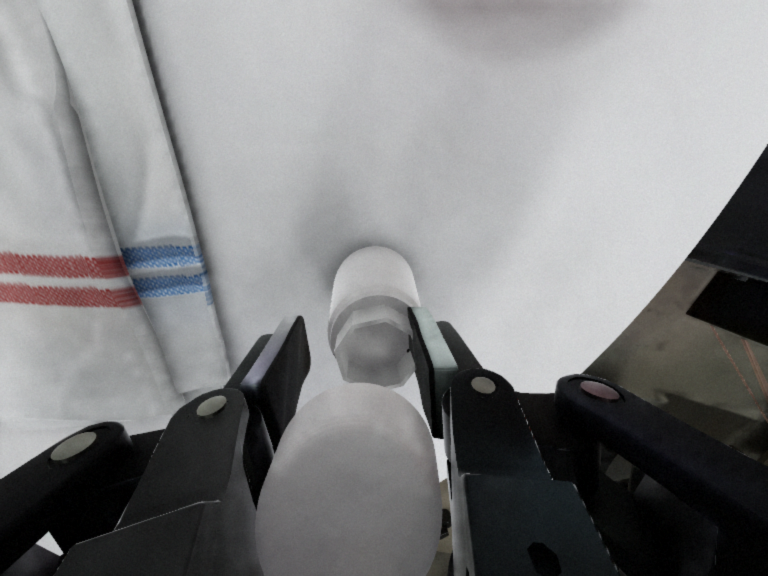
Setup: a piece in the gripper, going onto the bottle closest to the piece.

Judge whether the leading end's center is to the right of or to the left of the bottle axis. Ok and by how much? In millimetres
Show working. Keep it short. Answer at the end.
Leading end at (355, 469), bottle at (378, 357)
Gap along the axis ≈ 34.3 mm
Pushed straight on, it lands at (359, 365)
Its miss has a component of 19.5 px left
Scale that way ≈ 3.15 px/mm
Offset = 19.5 / 3.15 = 6.2 mm
=> left, 6.2 mm

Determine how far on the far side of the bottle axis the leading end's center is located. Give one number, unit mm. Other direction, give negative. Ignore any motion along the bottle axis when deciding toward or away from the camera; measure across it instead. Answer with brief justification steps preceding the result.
Leading end at (355, 469), bottle at (378, 357)
Gap along the axis ≈ 34.3 mm
Pushed straight on, it lands at (359, 365)
Its miss has a component of 7.8 px to the far side
Scale that way ≈ 2.67 px/mm
Offset = 7.8 / 2.67 = 2.9 mm
=> 2.9

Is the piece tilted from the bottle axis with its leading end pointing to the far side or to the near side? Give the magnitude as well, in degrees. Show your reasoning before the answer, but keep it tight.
If it were straight, the piece would be seen about 53° from end-on
It's seen about 29° from end-on
Its rear end leans 53 - 29 = 24° to the near side, so its leading end points to the far side
=> far side, 24°
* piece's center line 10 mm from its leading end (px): (352, 504)
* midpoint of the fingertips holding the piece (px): (358, 329)
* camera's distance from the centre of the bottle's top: 8.9 cm
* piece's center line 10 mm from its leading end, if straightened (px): (353, 527)
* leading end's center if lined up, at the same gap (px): (386, 456)
